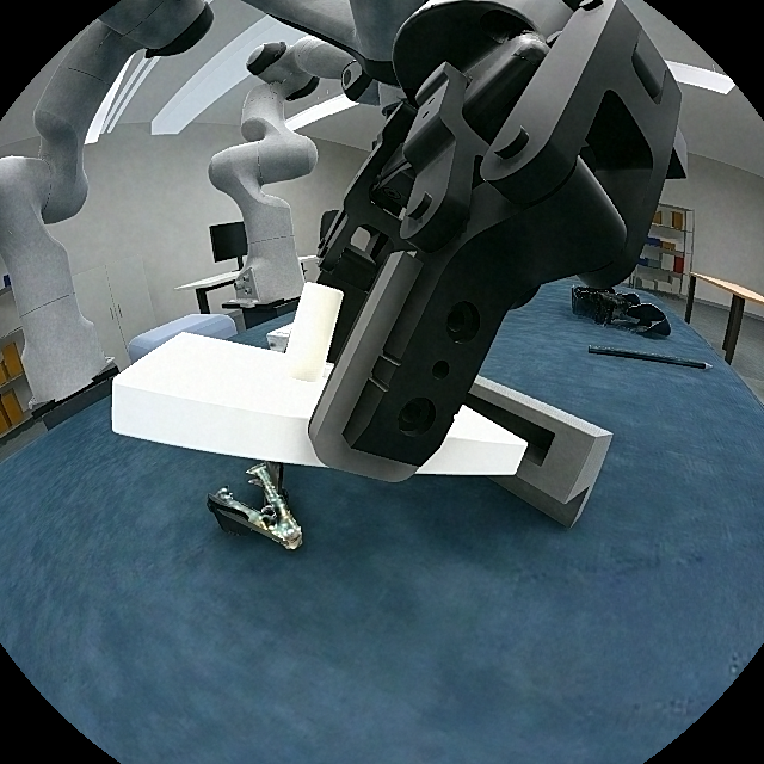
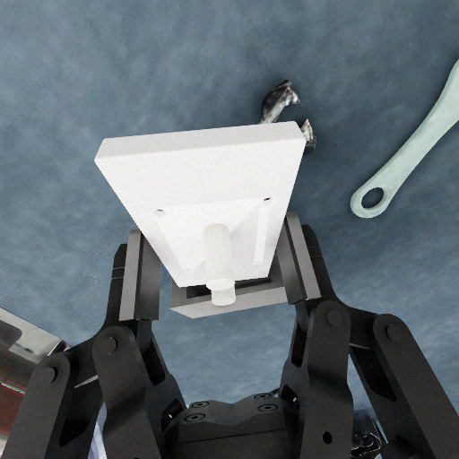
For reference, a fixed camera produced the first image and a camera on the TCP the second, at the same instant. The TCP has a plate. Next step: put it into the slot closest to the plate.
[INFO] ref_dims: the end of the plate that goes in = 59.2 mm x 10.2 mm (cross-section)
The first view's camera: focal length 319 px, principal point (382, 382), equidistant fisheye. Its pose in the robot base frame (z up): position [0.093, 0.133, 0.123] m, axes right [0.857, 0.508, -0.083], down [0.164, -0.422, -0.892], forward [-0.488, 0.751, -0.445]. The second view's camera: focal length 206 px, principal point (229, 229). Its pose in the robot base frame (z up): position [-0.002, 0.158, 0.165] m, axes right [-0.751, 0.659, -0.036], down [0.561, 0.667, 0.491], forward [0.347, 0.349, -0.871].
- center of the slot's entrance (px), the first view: (478, 414)
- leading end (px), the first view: (465, 421)
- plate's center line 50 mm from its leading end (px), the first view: (328, 399)
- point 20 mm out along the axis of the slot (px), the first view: (445, 412)
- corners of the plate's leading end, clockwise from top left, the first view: (428, 384), (530, 443), (516, 475), (421, 406)
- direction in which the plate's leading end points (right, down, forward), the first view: [0.89, 0.18, 0.43]
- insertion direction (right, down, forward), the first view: [0.76, 0.11, 0.63]
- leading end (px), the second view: (222, 275)
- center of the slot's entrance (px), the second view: (226, 282)
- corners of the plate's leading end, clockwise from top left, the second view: (179, 273), (264, 263), (267, 277), (178, 287)
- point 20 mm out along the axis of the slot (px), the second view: (217, 272)
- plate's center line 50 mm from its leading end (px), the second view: (216, 233)
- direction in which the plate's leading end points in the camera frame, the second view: [0.04, 0.58, 0.81]
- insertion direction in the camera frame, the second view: [0.28, 0.53, 0.80]
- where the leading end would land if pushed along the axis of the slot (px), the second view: (226, 278)
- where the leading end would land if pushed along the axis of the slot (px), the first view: (476, 421)

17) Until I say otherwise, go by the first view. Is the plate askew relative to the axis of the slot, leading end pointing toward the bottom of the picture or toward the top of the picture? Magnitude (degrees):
down, 4.5°

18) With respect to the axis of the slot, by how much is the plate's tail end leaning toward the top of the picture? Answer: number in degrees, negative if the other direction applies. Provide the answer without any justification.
4.5

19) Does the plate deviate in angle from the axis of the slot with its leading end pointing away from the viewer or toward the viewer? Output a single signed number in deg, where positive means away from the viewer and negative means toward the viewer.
-13.6

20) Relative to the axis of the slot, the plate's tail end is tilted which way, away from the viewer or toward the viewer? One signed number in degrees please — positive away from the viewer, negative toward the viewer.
13.6

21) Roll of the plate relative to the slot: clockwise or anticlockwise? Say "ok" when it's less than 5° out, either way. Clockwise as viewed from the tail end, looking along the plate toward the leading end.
ok

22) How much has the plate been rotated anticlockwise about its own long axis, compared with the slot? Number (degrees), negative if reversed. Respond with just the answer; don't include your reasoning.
0.5

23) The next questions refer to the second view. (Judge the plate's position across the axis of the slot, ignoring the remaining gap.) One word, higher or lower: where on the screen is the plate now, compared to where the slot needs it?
higher

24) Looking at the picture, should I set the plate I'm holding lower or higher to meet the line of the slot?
lower
